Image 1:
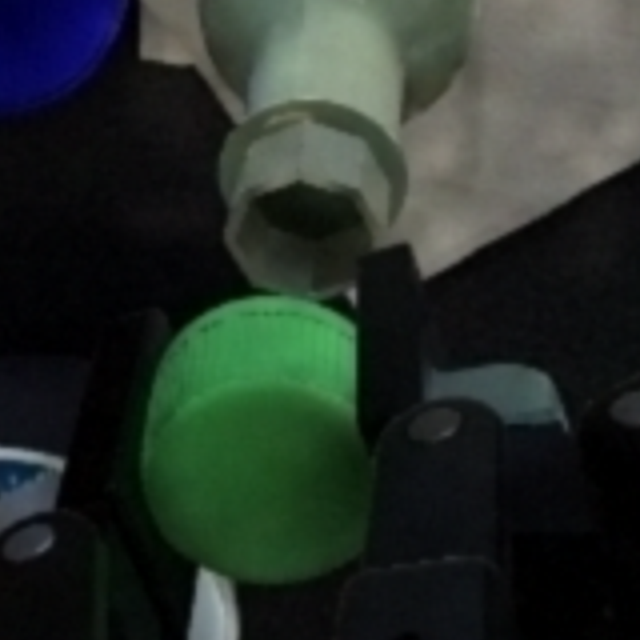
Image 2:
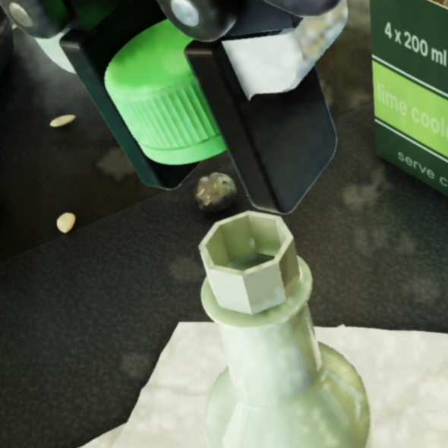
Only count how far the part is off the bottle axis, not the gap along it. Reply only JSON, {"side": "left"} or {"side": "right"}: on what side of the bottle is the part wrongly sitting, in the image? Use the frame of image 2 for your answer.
{"side": "left"}

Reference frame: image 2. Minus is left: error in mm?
-2.2 mm

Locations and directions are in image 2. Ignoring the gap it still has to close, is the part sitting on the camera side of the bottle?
Yes

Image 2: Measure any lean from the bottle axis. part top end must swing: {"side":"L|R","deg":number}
{"side":"R","deg":12}

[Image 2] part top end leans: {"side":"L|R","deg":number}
{"side":"L","deg":12}
